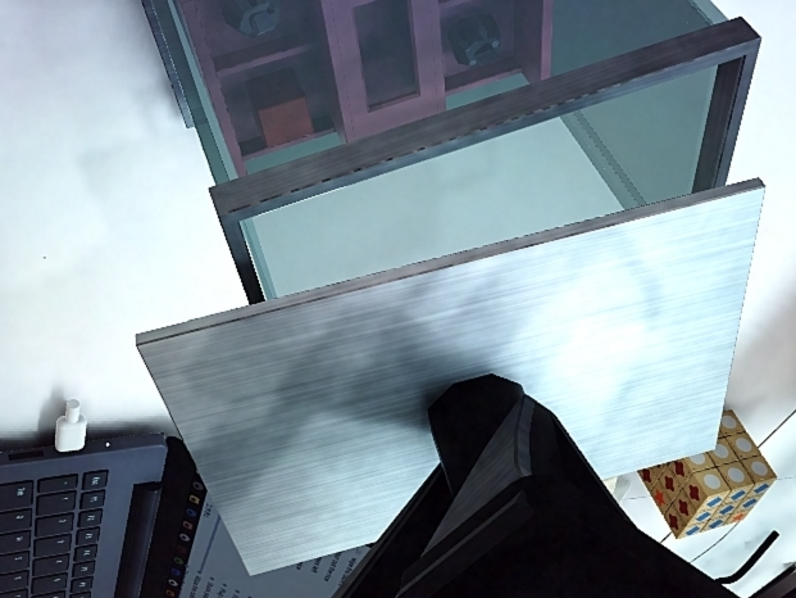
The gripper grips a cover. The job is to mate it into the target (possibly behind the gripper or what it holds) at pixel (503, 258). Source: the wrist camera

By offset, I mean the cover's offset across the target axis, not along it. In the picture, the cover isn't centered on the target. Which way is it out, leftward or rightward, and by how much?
Leftward, 20 mm
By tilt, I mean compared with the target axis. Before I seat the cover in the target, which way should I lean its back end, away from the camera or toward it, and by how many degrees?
Away from the camera, by 8 degrees.
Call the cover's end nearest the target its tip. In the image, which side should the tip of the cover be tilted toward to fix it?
Left
